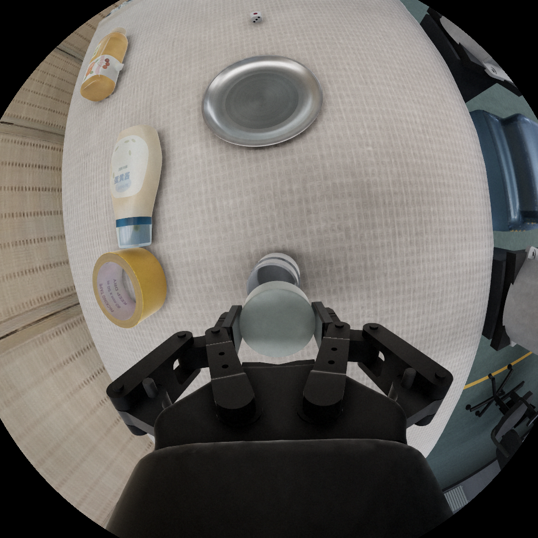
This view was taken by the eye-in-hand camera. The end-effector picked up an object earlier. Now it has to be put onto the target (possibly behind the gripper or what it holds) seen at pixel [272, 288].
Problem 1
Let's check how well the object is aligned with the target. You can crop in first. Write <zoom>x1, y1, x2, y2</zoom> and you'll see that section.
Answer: <zoom>220, 240, 340, 360</zoom>
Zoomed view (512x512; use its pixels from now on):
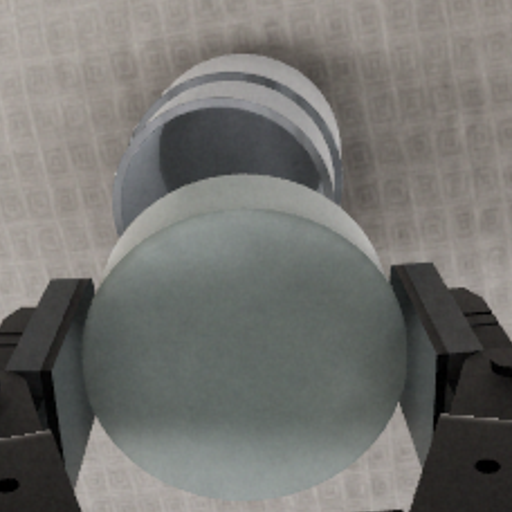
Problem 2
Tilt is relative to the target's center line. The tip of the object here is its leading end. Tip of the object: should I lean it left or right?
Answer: Right.
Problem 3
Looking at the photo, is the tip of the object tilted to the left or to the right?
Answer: To the left.
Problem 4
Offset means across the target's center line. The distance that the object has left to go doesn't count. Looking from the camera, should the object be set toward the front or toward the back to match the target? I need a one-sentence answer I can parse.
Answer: It should be set toward the front.
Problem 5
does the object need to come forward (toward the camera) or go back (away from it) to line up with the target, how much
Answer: forward, 10.2 mm
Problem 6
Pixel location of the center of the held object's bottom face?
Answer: [243, 313]
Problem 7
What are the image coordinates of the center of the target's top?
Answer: [222, 208]
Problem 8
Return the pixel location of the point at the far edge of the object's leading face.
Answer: [208, 434]
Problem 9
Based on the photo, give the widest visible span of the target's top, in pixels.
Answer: 225
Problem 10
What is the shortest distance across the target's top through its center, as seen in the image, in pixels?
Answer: 210
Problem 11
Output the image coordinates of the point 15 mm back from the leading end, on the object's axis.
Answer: [244, 349]
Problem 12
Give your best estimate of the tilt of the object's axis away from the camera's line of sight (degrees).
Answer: 23.0
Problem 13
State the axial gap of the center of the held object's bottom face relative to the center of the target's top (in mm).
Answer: 23.8
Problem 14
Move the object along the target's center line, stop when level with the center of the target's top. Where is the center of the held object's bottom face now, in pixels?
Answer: [253, 266]
